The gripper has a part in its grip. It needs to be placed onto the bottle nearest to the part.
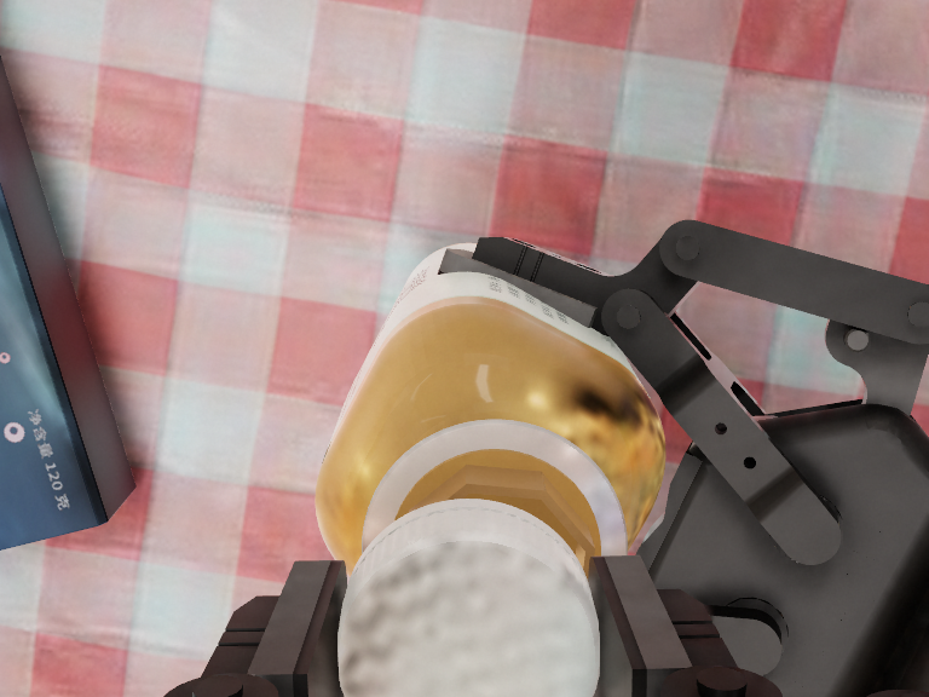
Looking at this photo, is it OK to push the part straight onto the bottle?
No. Move the part 0.004 m right and 0.003 m closer to the camera. Then slide it straight on.
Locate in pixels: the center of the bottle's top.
[496, 577]
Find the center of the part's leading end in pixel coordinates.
[468, 617]
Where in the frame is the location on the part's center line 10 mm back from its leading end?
[468, 649]
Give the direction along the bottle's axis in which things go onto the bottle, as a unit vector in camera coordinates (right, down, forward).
[0.00, -0.19, 0.98]
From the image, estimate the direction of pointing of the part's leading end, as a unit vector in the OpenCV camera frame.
[0.00, -0.19, 0.98]
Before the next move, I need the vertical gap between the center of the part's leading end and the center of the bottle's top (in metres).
0.007
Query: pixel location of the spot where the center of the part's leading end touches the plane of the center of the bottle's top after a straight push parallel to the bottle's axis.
[468, 596]
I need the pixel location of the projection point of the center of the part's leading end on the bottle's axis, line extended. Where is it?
[497, 597]
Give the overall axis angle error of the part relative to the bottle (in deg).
0
